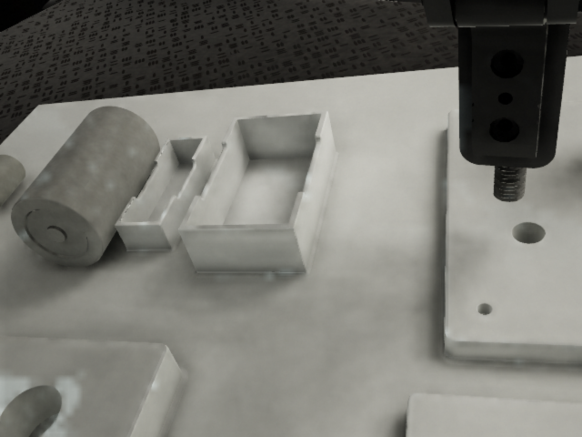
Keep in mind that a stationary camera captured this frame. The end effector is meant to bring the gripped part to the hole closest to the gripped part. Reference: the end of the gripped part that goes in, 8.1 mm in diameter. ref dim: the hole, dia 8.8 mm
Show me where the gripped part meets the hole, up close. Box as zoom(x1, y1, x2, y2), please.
zoom(420, 150, 560, 290)
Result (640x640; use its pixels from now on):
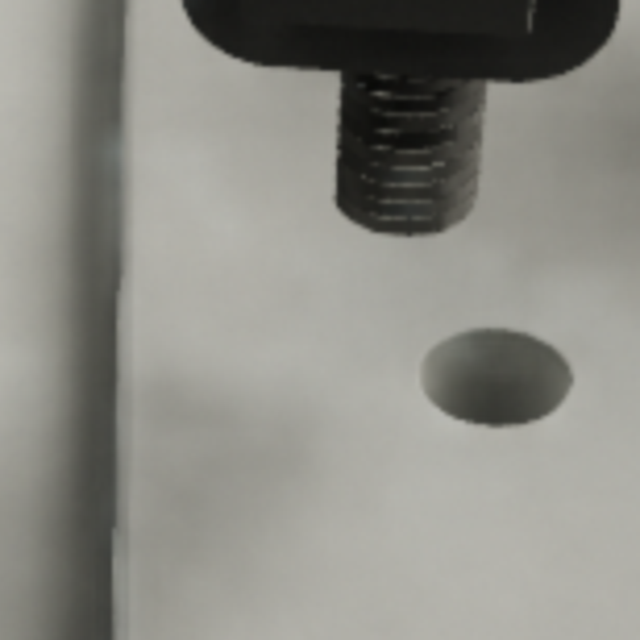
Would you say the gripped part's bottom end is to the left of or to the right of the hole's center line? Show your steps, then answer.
Leading end at (405, 201), hole at (494, 375)
Gap along the axis ≈ 14.2 mm
Pushed straight in, it lands at (399, 370)
Its miss has a component of 95.4 px to the left
Scale that way ≈ 16.67 px/mm
Offset = 95.4 / 16.67 = 5.7 mm
Answer: Left
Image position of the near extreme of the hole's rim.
(492, 424)
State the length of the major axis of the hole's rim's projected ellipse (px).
150
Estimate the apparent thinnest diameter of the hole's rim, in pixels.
95
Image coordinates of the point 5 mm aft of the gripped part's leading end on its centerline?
(409, 135)
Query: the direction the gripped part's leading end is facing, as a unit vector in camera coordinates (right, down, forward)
[0.18, 0.76, 0.63]
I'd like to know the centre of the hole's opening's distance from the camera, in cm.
18.5 cm
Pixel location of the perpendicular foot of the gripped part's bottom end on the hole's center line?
(506, 204)
